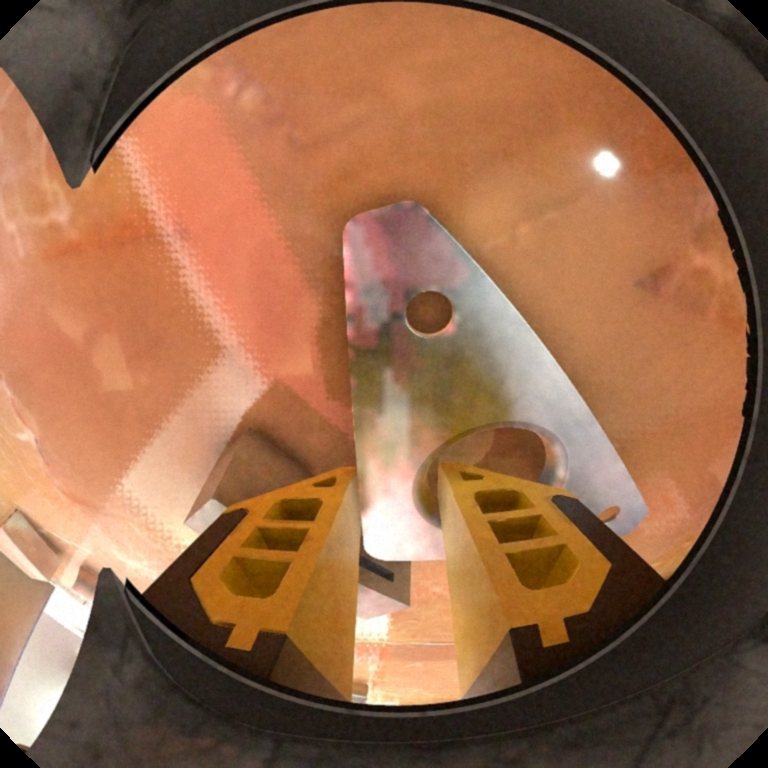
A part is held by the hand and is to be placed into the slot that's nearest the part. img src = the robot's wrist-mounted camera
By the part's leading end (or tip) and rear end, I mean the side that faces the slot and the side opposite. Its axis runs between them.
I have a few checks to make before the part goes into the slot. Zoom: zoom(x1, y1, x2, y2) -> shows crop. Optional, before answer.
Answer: zoom(210, 210, 680, 680)
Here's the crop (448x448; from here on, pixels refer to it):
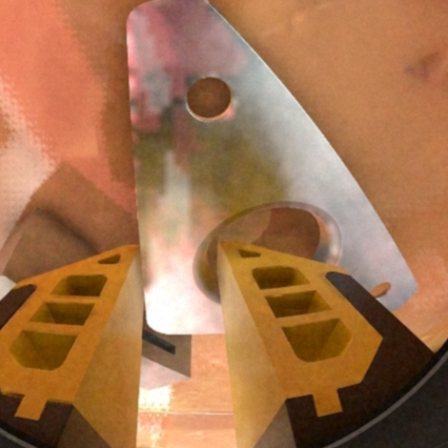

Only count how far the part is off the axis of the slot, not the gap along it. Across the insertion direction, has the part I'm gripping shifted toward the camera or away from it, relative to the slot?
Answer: It has shifted toward the camera.

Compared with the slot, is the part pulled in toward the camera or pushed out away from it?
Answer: Pulled in

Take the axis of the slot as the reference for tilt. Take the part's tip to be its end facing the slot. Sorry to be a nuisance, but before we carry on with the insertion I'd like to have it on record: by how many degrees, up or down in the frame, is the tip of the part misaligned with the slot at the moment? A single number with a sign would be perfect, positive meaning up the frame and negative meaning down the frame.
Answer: -4°
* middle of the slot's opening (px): (143, 334)
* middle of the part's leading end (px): (155, 328)
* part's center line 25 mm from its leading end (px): (210, 298)
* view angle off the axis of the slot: 48°
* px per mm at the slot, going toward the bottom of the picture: 2.6
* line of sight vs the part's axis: 51°
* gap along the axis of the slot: 11.1 mm
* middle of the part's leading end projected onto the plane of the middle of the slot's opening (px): (133, 337)
